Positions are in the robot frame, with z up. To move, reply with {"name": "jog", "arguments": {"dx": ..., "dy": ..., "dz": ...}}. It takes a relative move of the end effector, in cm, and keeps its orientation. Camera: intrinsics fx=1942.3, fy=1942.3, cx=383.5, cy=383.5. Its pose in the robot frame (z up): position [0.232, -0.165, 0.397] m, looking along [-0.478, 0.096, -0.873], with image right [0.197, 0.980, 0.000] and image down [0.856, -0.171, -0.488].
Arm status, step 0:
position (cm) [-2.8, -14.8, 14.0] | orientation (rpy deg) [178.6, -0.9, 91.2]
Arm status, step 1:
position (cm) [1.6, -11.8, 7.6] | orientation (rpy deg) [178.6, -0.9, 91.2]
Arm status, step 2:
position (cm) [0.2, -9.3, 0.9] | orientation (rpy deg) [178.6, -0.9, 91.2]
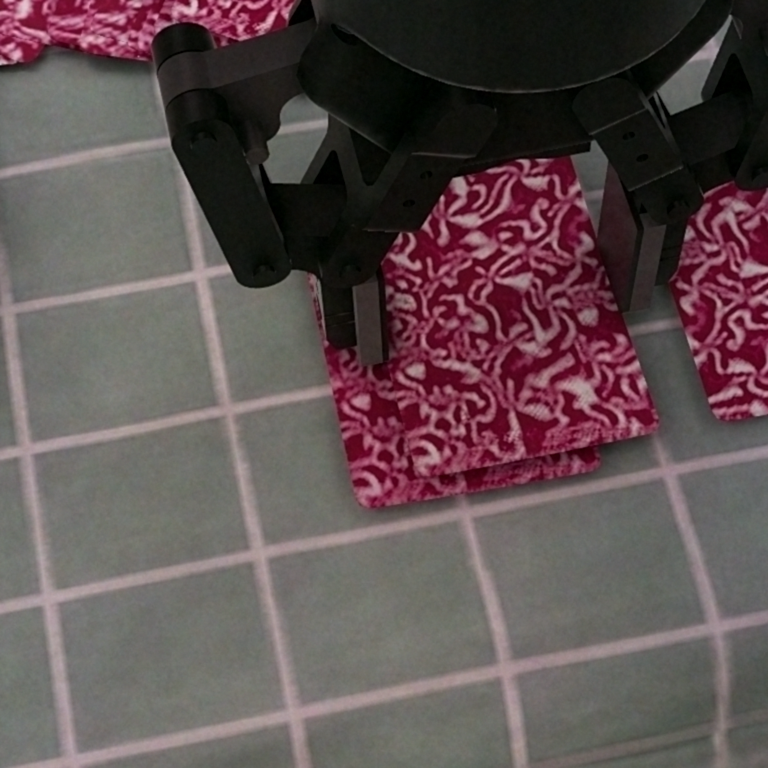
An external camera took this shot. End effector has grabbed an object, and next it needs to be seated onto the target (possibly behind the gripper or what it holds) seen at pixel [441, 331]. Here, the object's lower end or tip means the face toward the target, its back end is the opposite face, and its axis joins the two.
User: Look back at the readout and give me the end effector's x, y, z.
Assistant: [0.2, -9.3, 0.9]
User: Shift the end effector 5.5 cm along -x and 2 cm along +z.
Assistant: {"name": "jog", "arguments": {"dx": -5.5, "dy": 0.0, "dz": 2.0}}
